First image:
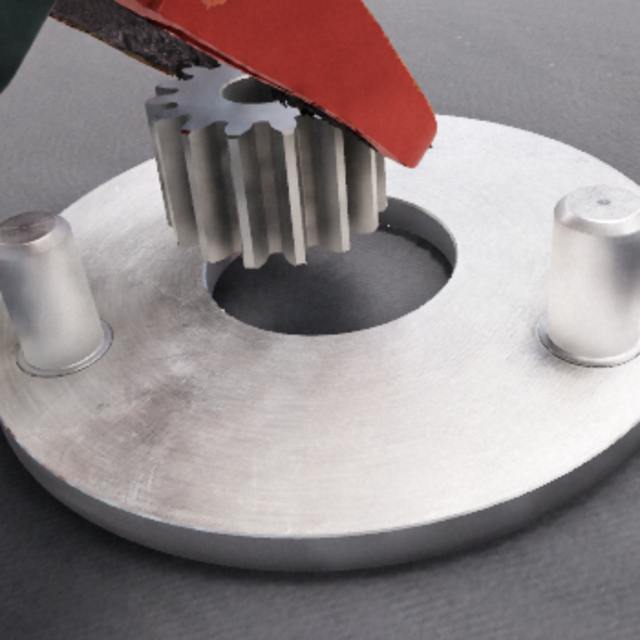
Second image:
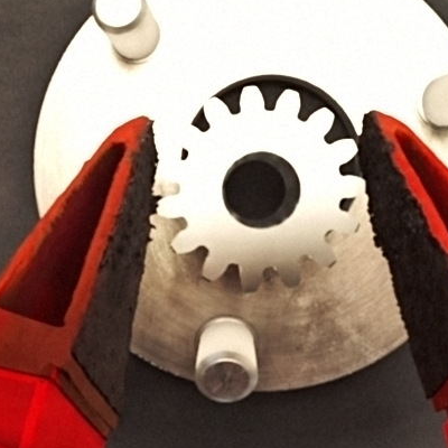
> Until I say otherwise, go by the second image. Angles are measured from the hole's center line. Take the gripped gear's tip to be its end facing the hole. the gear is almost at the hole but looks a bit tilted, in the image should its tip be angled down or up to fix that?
its tip should be angled up.
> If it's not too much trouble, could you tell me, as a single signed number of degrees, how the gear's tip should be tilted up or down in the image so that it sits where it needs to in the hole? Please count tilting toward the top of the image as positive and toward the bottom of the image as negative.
+2°
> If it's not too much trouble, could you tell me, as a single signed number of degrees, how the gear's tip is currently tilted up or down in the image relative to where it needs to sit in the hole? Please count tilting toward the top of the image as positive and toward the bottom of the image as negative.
-2°
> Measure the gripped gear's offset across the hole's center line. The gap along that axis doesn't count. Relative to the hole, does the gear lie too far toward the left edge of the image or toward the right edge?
It lies too far toward the left edge.
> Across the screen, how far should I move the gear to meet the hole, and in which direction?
6 mm to the right
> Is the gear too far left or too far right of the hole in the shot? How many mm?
Left, 6 mm
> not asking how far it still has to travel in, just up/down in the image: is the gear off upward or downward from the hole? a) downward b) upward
a
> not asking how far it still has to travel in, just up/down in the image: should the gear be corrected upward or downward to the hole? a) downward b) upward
b
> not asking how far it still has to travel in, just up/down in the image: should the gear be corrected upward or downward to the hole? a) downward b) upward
b
